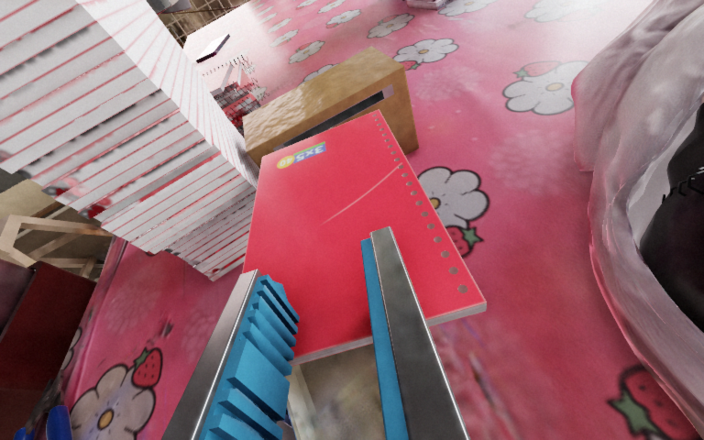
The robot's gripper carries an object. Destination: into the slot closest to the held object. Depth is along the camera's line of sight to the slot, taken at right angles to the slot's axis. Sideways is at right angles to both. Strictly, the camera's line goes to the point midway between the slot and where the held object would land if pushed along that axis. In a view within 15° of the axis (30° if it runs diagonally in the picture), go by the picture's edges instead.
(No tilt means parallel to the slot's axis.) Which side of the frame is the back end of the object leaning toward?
Left
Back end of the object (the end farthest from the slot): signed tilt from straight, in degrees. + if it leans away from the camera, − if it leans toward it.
-5°
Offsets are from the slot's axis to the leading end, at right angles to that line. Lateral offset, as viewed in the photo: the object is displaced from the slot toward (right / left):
Left
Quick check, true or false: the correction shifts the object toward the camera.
False
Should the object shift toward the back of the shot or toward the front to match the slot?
Toward the back
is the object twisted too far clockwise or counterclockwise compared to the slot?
clockwise
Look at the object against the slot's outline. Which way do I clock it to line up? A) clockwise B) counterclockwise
B
